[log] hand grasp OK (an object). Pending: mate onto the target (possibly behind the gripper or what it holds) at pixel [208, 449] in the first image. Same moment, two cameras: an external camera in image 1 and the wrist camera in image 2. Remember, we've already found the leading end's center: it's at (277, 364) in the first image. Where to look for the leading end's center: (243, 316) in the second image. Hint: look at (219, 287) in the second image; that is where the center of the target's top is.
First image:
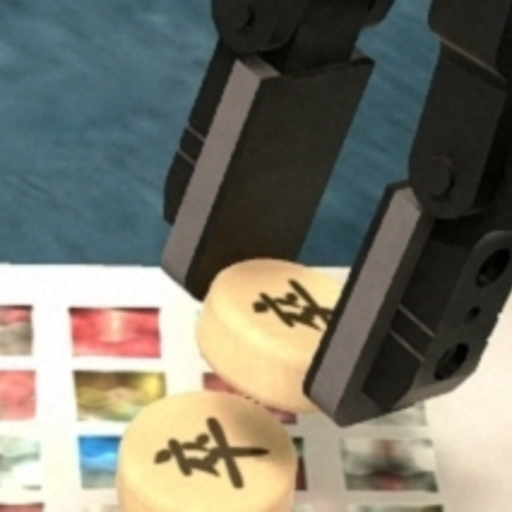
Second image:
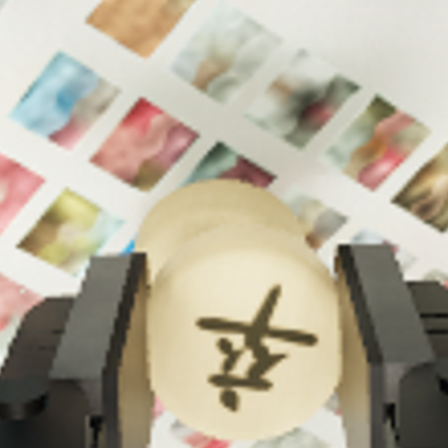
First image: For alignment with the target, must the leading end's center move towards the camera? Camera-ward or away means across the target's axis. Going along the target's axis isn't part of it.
yes
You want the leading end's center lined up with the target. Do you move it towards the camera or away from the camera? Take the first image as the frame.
towards
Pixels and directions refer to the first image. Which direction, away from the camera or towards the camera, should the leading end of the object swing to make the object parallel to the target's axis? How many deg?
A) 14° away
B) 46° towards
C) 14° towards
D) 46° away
A
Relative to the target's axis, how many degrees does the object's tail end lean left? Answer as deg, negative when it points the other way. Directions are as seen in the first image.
-14
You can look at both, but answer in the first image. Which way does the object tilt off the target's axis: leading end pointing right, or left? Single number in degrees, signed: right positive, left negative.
-14
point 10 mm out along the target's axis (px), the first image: (213, 400)
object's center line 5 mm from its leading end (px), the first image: (289, 335)
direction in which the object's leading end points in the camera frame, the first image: [-0.36, 0.82, 0.44]
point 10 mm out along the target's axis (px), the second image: (218, 336)
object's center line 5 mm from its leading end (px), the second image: (244, 331)
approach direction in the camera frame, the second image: [-0.03, -0.46, 0.89]
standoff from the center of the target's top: 15.3 mm
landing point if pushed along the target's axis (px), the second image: (244, 241)
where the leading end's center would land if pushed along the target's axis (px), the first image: (268, 439)
